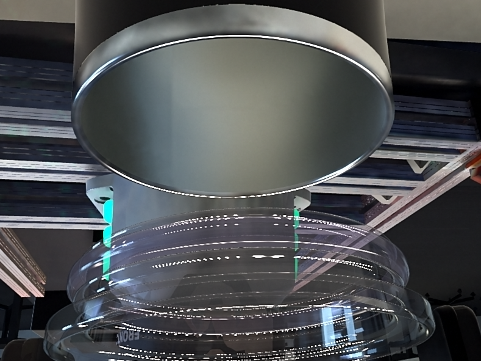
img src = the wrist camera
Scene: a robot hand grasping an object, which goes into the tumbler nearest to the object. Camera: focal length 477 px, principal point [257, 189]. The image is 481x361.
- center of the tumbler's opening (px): [235, 139]
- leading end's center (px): [240, 272]
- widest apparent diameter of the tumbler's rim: 303 px
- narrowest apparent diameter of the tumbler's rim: 157 px
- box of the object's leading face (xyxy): [78, 205, 396, 310]
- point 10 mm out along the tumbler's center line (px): [237, 175]
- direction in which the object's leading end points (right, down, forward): [-0.05, -0.88, 0.47]
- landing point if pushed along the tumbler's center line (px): [236, 141]
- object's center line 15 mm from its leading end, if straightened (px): [242, 341]
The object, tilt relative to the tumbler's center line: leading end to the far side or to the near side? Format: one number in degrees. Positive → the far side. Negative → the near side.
5
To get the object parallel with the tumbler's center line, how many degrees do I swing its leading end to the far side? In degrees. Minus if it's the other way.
-5
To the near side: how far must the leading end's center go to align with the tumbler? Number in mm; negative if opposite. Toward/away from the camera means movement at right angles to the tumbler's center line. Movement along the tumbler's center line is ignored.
1
